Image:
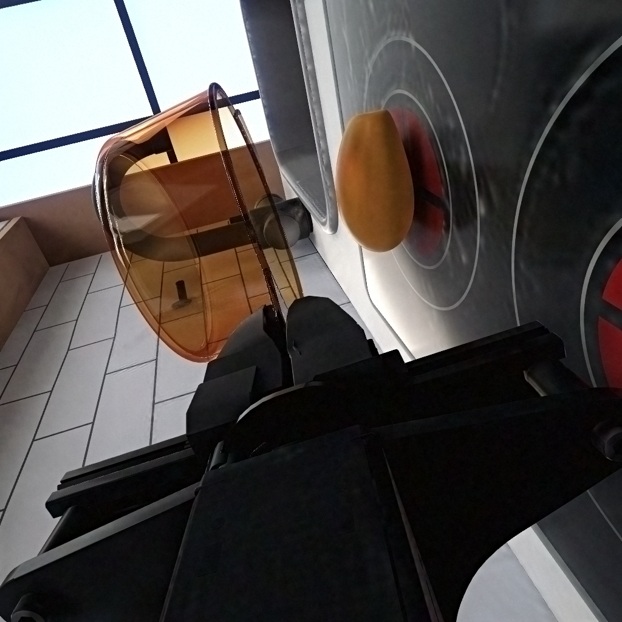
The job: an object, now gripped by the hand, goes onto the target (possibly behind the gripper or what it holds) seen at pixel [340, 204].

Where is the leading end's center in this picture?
(268, 217)
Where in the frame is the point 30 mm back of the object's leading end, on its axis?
(184, 247)
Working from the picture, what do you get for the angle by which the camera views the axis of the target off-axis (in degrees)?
77°
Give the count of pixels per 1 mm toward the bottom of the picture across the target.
3.0
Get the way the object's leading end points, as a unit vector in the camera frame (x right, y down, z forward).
[0.94, -0.32, -0.08]
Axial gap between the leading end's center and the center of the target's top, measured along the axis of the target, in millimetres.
25 mm
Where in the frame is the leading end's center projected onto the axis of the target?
(269, 223)
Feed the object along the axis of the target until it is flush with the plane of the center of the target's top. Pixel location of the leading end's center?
(340, 198)
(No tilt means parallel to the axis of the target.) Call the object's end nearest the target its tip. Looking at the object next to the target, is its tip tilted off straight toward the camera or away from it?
Its tip is tilted off toward the camera.
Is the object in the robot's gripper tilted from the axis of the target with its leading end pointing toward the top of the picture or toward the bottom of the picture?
up
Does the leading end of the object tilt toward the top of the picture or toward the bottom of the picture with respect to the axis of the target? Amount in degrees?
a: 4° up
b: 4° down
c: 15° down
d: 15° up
a
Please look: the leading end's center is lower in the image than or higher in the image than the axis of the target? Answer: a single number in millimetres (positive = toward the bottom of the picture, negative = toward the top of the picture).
-2
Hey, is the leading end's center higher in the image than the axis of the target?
yes
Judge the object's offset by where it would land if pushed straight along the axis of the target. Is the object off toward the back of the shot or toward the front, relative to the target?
Toward the front
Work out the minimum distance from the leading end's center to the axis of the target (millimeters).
4 mm
